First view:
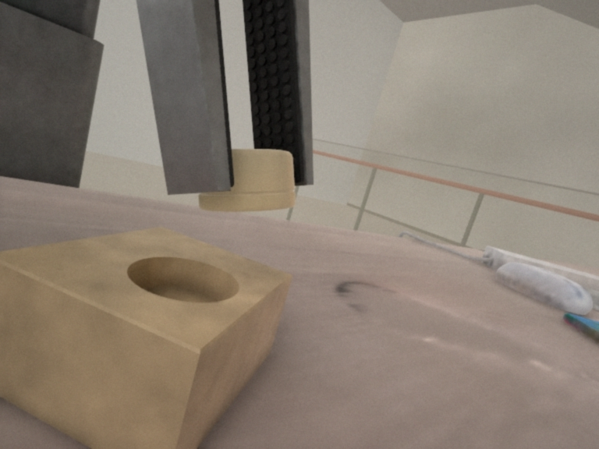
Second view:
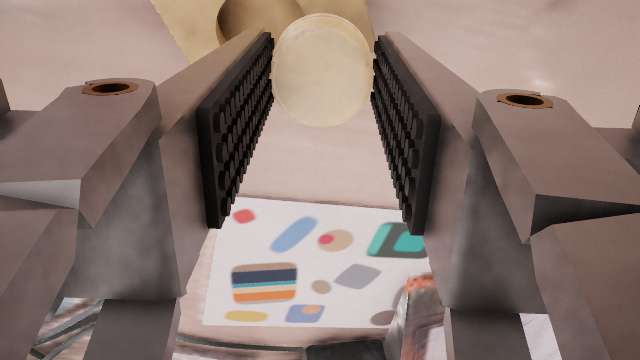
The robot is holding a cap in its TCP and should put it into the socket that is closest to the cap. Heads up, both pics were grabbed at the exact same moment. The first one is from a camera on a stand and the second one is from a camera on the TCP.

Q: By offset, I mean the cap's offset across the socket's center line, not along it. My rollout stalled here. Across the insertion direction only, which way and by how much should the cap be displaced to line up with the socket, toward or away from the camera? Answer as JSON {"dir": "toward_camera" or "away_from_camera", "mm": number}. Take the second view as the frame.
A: {"dir": "toward_camera", "mm": 2.5}

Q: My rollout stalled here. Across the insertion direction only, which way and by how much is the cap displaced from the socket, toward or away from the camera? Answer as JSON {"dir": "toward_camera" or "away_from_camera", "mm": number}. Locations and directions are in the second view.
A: {"dir": "away_from_camera", "mm": 2.5}

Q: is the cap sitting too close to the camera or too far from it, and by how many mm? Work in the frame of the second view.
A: too far from the camera, 2.5 mm

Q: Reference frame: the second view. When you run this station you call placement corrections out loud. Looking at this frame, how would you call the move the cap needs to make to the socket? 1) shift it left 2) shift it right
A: 1

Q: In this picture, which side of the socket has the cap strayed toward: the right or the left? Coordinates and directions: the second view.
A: It has strayed toward the right.

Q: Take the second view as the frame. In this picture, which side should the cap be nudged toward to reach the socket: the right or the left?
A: It should be nudged toward the left.

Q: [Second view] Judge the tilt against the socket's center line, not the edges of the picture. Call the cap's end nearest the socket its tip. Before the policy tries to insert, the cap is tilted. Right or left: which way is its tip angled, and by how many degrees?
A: Right, 6 degrees

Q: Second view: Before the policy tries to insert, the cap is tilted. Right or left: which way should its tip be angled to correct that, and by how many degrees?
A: Left, 6 degrees

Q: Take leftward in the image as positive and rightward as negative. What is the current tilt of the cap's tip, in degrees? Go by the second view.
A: -6°

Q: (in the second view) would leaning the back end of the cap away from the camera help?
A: yes
